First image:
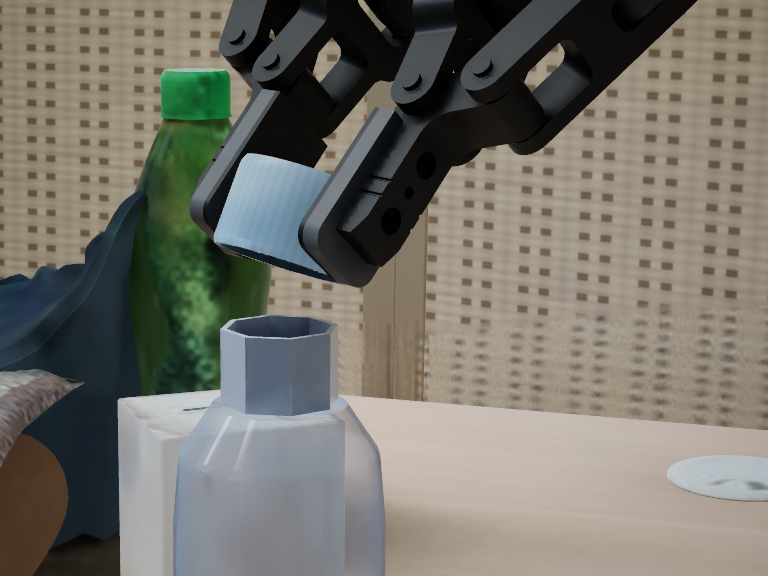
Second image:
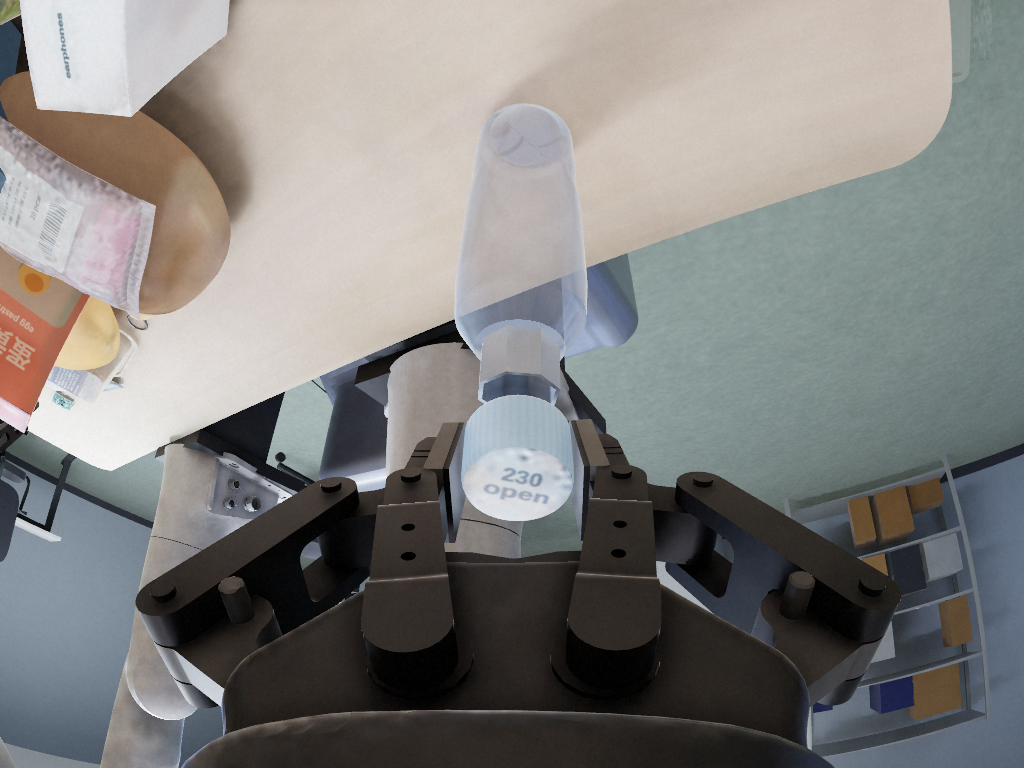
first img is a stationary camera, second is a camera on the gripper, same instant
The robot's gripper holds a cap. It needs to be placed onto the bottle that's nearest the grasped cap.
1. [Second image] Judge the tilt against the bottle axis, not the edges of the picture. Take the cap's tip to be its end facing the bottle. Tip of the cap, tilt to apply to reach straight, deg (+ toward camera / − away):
22°
